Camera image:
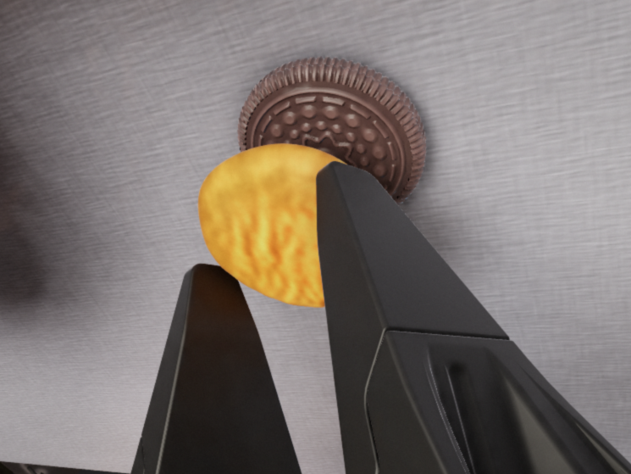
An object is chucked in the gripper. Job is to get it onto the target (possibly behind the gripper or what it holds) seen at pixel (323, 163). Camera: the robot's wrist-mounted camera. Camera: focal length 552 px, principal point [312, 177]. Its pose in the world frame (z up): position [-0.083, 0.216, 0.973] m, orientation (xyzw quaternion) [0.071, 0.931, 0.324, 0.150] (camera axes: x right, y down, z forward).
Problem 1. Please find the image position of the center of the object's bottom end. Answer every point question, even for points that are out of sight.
[301, 224]
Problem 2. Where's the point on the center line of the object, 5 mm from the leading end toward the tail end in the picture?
[294, 240]
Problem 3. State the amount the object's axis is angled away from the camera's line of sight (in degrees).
47 degrees
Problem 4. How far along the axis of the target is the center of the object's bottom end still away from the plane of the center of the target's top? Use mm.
15.1 mm
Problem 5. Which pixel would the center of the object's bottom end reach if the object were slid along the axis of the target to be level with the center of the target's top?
[317, 179]
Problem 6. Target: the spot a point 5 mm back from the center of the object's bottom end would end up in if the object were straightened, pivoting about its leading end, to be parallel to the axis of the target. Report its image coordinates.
[295, 240]
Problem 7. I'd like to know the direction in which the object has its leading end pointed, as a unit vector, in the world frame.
[-0.02, 0.00, -1.00]
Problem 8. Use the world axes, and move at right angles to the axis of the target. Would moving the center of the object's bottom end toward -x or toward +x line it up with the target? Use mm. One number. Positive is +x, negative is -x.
-2.4
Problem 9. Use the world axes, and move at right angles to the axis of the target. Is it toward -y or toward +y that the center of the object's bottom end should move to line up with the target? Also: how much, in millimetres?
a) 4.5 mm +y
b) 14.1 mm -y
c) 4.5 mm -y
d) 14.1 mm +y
c
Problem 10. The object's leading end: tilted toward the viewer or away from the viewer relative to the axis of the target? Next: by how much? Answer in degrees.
0 degrees
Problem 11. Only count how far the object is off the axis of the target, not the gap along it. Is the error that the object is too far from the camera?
Yes
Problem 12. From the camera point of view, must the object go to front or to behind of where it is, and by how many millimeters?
To front, 5.1 mm
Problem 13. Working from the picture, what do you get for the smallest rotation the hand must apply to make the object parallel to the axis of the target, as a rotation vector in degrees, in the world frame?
[0, -1, 0]
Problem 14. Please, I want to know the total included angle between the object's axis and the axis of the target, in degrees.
1 degree
